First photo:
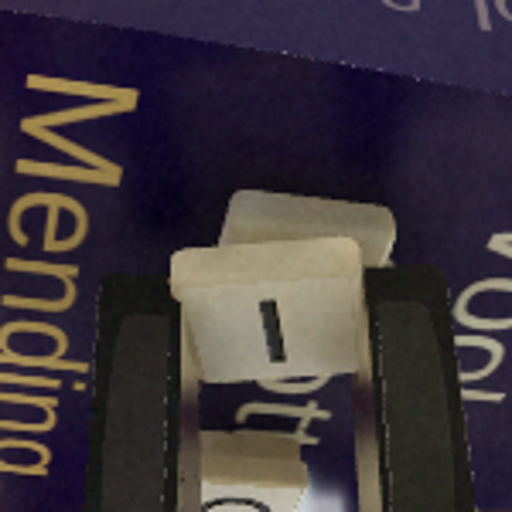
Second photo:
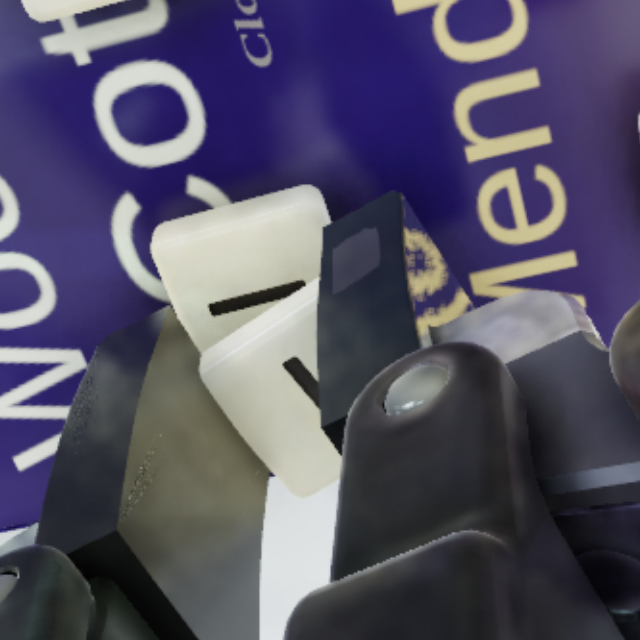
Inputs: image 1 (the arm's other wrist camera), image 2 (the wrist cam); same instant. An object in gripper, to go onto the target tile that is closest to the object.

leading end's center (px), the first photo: (272, 299)
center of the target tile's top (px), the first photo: (299, 280)
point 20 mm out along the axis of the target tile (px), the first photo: (314, 418)
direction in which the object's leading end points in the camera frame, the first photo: [-0.04, -0.77, 0.63]
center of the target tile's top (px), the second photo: (258, 296)
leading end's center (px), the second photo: (319, 376)
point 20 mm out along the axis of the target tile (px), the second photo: (250, 406)
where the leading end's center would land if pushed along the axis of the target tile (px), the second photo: (319, 329)
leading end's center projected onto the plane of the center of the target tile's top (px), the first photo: (267, 240)
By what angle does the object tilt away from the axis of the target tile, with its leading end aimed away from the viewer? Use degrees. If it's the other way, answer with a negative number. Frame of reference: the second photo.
4.9
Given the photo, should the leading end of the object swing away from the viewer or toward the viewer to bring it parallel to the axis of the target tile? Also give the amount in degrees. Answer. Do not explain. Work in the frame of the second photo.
4.9° toward
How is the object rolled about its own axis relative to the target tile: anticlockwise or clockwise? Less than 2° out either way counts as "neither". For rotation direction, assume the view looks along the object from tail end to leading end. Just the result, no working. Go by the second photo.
anticlockwise
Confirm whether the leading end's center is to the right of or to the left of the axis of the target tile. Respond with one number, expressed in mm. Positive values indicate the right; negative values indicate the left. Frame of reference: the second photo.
6.8
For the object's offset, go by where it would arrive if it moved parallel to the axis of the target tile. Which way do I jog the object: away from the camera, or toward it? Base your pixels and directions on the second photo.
toward
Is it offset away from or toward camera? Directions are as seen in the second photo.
Away
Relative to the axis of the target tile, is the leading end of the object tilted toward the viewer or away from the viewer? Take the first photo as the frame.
toward
